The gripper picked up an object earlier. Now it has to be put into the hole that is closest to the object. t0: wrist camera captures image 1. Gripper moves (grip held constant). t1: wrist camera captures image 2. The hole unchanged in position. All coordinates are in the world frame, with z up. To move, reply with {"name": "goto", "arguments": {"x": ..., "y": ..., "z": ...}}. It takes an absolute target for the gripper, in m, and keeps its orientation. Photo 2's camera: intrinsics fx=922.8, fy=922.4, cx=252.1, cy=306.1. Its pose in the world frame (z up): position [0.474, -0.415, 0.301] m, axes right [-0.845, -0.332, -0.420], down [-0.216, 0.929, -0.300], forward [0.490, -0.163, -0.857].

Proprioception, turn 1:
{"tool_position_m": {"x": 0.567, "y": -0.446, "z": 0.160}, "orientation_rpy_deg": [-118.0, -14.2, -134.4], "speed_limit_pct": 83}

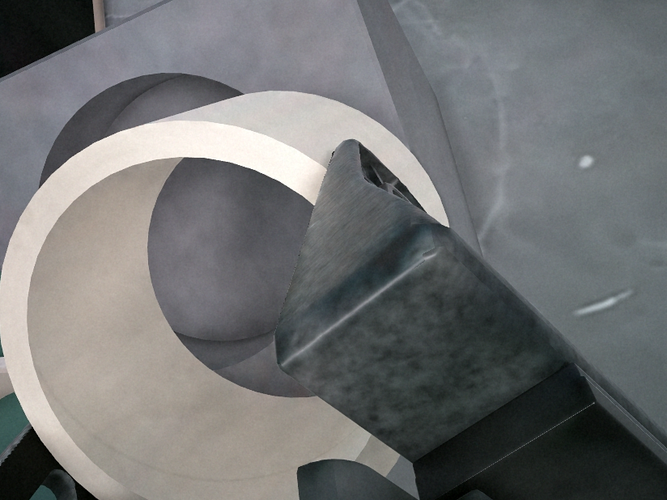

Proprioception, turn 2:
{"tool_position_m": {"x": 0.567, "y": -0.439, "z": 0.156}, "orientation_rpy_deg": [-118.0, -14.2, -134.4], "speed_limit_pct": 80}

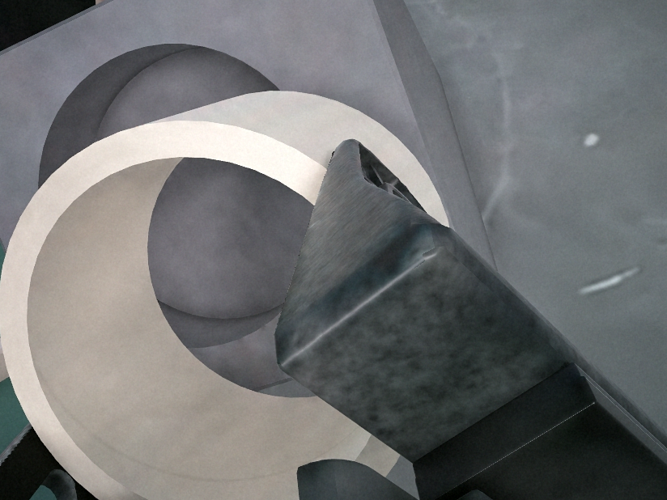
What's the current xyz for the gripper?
{"x": 0.567, "y": -0.439, "z": 0.156}
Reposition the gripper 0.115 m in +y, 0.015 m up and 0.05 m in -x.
{"name": "goto", "arguments": {"x": 0.517, "y": -0.324, "z": 0.171}}
